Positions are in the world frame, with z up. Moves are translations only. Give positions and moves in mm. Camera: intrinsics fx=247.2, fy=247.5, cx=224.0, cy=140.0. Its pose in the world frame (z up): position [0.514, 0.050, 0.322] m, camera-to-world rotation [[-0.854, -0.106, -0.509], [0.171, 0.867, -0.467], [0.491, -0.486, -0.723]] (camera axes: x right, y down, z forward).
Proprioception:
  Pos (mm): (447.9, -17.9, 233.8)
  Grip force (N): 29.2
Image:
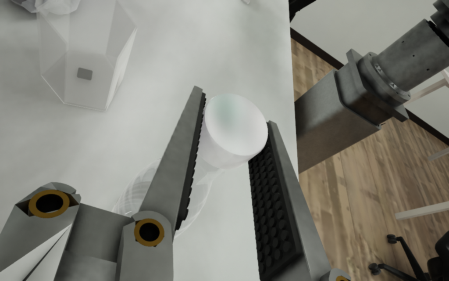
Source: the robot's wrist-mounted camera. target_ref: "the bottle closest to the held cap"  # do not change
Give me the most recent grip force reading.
29.2 N
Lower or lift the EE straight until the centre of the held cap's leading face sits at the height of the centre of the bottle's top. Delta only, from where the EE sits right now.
(0.0, 0.0, -11.0)
